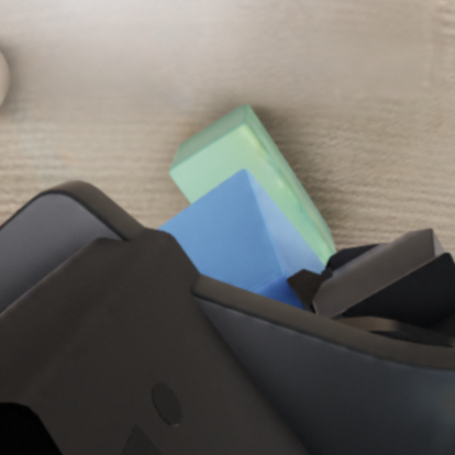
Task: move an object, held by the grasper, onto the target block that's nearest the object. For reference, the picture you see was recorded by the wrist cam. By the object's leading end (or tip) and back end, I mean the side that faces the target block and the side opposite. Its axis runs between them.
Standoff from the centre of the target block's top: 72.9 mm
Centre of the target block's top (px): [257, 221]
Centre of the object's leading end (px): [272, 309]
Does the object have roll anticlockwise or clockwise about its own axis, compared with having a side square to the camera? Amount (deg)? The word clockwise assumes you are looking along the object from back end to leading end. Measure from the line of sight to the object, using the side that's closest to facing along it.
Anticlockwise, 19°
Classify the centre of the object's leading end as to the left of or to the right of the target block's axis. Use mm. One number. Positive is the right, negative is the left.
+2.4
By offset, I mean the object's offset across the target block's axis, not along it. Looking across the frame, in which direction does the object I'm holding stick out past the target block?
To the right.
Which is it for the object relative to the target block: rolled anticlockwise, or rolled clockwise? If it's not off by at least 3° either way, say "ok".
ok
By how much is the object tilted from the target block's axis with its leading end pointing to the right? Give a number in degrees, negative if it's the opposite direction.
-9
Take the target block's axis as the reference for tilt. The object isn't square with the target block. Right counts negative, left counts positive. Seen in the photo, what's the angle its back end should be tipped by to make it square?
9°
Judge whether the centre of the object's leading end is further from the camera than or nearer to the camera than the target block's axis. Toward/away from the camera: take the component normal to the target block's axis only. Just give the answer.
Nearer
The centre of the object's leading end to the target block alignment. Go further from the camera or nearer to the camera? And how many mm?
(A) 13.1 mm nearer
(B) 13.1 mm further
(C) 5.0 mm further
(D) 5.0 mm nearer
B
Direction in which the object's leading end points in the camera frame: [-0.20, -0.70, 0.69]
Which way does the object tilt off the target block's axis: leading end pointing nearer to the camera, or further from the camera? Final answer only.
Nearer
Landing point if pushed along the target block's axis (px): [263, 181]
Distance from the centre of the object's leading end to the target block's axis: 13.4 mm
